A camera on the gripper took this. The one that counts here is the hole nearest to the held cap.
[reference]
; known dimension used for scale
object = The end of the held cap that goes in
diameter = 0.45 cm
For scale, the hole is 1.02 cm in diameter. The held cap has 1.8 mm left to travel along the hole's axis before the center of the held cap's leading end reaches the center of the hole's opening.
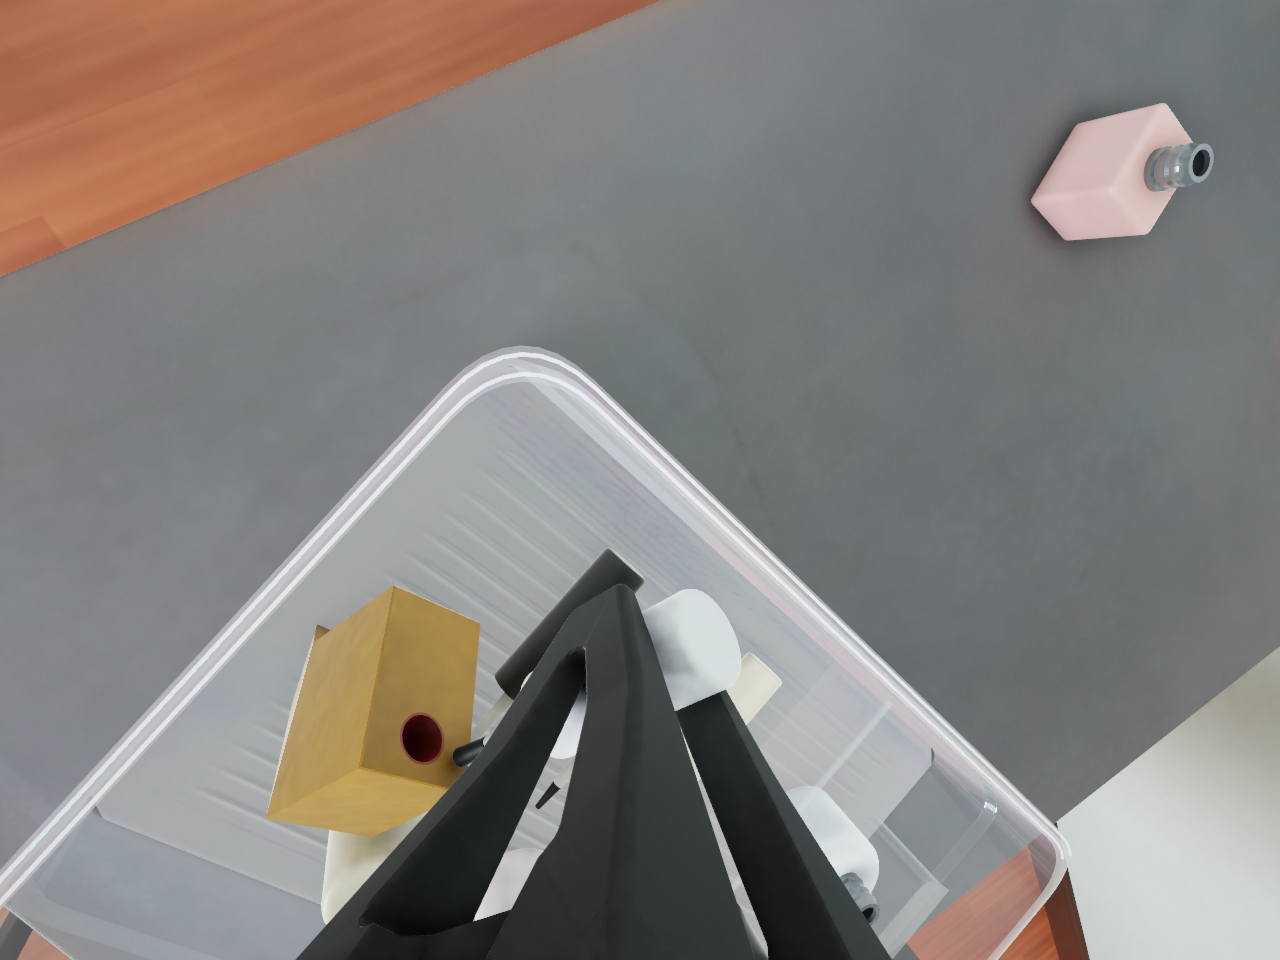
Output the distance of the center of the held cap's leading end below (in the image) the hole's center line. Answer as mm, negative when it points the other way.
7.5

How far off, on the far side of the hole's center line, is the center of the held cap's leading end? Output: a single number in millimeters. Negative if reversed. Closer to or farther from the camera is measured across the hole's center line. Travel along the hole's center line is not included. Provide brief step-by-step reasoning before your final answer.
Leading end at (460, 757), hole at (422, 738)
Gap along the axis ≈ 1.8 mm
Pushed straight in, it lands at (455, 759)
Its miss has a component of 22.7 px farther from the camera
Scale that way ≈ 3.73 px/mm
Offset = 22.7 / 3.73 = 6.1 mm
Answer: 6.1

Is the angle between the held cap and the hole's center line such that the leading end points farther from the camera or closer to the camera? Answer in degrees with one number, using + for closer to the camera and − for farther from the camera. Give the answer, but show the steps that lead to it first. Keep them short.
If it were straight, the held cap would be seen about 41° from end-on
It's seen about 39° from end-on
Its back end leans 41 - 39 = 2° closer to the camera, so its leading end points farther from the camera
Answer: -2

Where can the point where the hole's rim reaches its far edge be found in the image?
(439, 729)

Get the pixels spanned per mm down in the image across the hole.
4.6

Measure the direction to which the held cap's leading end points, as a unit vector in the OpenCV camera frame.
[-0.74, 0.49, 0.46]

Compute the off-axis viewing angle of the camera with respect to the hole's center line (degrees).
39 degrees

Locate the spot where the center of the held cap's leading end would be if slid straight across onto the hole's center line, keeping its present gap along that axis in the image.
(427, 735)

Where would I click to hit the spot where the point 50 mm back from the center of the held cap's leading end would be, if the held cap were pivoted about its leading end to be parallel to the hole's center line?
(624, 675)
